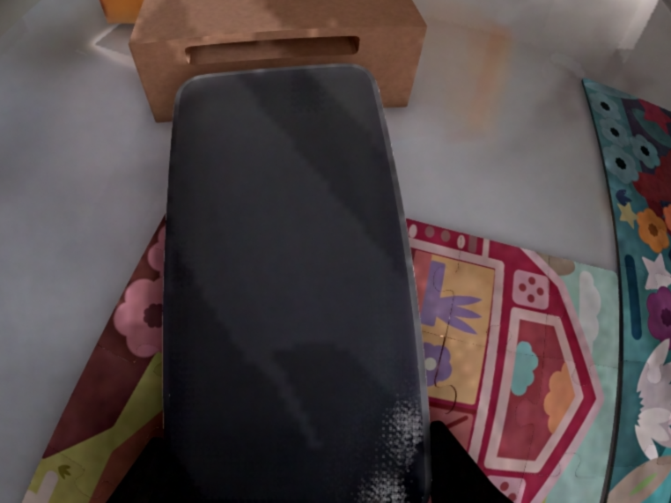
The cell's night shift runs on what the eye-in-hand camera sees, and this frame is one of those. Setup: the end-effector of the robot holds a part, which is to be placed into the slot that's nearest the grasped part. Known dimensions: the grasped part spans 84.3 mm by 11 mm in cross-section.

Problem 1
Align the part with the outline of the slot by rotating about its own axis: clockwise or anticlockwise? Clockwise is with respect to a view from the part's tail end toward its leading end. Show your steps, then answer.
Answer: Across its leading end, its midline runs from [192, 81] to [356, 68]
Matched to the slot, that would run from [192, 80] to [356, 70]
So it's rolled about 2° anticlockwise
Answer: Clockwise
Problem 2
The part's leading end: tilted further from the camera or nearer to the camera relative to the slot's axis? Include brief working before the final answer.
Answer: If it were straight, the part would be seen about 41° from end-on
It's seen about 50° from end-on
Its tail end leans 50 - 41 = 9° further from the camera, so its leading end points nearer to the camera
Answer: Nearer
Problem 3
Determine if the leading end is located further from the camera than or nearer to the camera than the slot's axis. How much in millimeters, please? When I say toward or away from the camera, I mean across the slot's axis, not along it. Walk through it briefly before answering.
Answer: Leading end at [274, 73], slot at [272, 49]
Gap along the axis ≈ 26.1 mm
Pushed straight in, it lands at [271, 38]
Its miss has a component of 10.7 px nearer to the camera
Scale that way ≈ 1.66 px/mm
Offset = 10.7 / 1.66 = 6.4 mm
Answer: Nearer, 6.4 mm
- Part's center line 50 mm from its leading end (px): [281, 180]
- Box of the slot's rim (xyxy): [185, 35, 359, 64]
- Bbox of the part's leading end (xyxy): [189, 60, 357, 88]
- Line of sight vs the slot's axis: 37°
